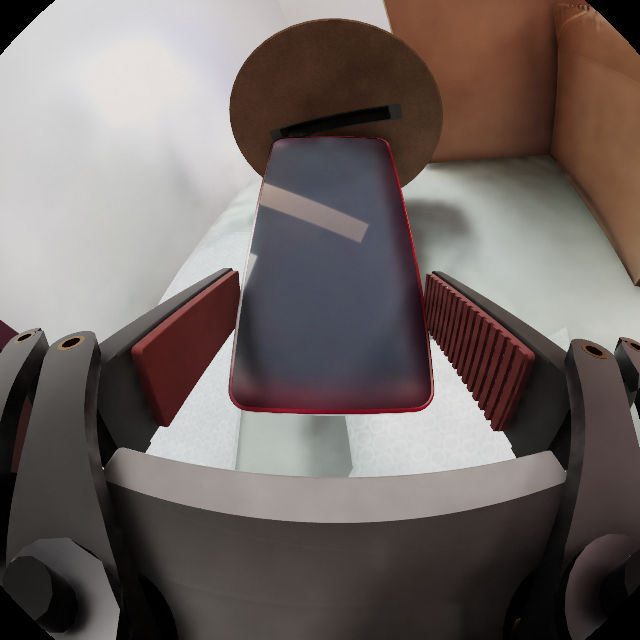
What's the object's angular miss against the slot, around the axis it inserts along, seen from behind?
16 degrees clockwise
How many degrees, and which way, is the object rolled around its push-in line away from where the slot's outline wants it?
16° clockwise.
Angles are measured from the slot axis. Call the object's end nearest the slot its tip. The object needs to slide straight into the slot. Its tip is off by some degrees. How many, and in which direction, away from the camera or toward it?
7 degrees, toward the camera.
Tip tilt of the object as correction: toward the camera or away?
As correction, the tip should be tilted 7° away from the camera.
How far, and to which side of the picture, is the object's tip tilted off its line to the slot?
6° to the left
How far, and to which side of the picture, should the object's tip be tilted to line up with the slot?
6° to the right
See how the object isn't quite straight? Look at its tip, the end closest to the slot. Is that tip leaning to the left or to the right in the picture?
Left
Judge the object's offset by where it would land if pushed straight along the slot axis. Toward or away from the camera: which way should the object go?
Toward the camera
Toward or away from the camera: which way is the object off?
Away from the camera
